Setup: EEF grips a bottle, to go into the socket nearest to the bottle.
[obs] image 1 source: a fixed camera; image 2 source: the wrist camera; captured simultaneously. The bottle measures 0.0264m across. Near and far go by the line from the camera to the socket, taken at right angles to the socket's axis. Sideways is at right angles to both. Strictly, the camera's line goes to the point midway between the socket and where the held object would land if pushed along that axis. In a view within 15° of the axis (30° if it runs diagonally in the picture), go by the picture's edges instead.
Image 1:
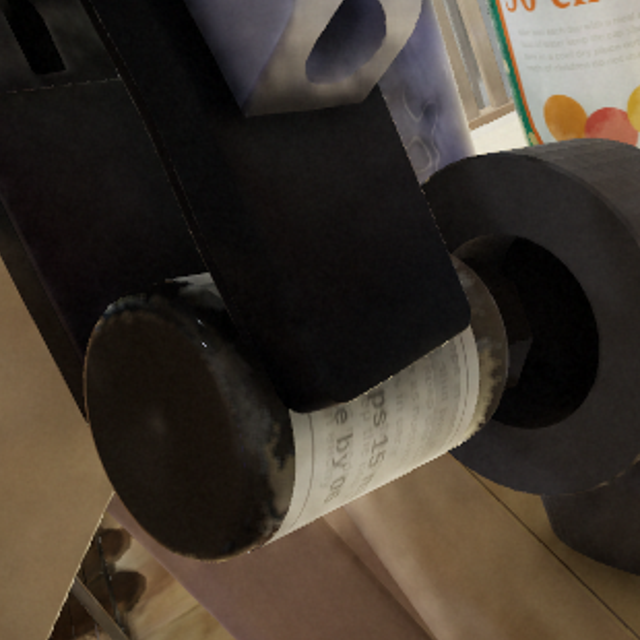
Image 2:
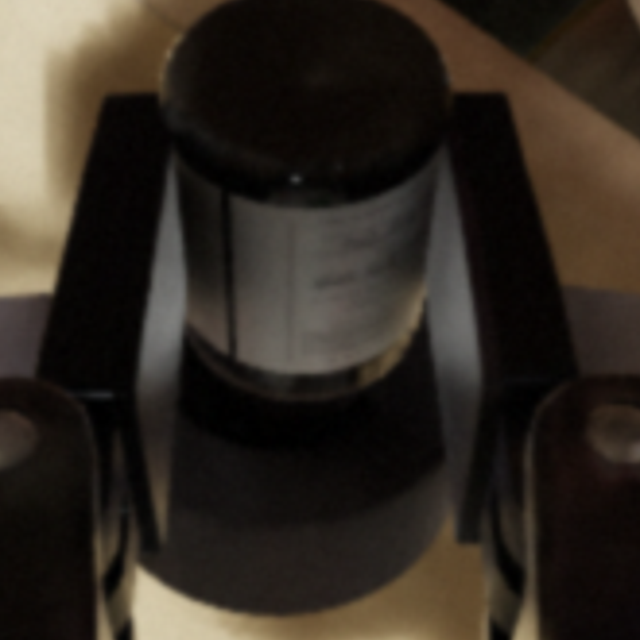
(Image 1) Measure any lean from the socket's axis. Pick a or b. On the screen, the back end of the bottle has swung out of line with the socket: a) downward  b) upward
b
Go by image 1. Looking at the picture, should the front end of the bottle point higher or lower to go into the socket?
higher
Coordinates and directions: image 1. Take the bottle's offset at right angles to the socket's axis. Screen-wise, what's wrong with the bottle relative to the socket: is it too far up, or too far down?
It's too far up on the screen.
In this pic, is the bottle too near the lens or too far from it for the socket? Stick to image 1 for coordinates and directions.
Too far
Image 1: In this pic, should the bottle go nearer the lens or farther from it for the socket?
Nearer
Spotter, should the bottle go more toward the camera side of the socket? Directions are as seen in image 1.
Yes
